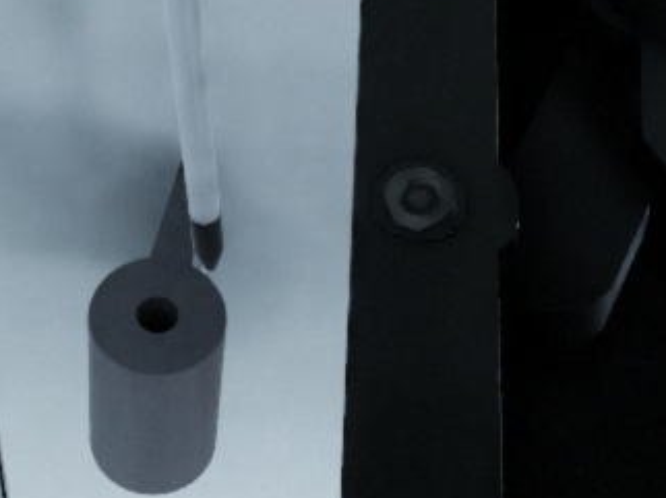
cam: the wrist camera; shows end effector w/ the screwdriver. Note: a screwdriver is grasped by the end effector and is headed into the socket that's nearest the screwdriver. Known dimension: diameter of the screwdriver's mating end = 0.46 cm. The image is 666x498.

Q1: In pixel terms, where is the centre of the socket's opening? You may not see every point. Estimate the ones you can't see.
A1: [157, 314]
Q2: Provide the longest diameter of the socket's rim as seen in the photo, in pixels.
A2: 42
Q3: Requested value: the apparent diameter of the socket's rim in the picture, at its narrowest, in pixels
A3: 36
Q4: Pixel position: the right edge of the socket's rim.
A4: [178, 315]
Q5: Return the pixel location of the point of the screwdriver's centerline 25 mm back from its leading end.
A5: [200, 171]
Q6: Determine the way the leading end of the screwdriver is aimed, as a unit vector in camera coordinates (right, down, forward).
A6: [0.06, 0.65, 0.75]
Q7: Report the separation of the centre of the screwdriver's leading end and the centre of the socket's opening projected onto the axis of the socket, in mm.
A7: 17
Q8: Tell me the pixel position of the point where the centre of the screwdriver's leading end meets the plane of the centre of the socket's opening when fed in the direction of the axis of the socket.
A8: [206, 326]
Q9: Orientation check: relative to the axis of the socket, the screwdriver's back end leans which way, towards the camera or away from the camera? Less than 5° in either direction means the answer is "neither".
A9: neither
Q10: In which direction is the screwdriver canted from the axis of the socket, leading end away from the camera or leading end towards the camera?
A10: Away
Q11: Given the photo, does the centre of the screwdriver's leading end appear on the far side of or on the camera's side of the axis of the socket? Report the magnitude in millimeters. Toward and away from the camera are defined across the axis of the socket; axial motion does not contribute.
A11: 2 mm to the camera's side
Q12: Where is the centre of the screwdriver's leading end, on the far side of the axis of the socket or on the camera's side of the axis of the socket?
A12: Camera's side
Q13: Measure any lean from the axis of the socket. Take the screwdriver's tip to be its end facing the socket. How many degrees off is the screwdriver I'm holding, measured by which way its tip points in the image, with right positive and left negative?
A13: 6°
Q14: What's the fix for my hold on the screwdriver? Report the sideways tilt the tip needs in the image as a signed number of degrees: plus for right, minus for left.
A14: -6°
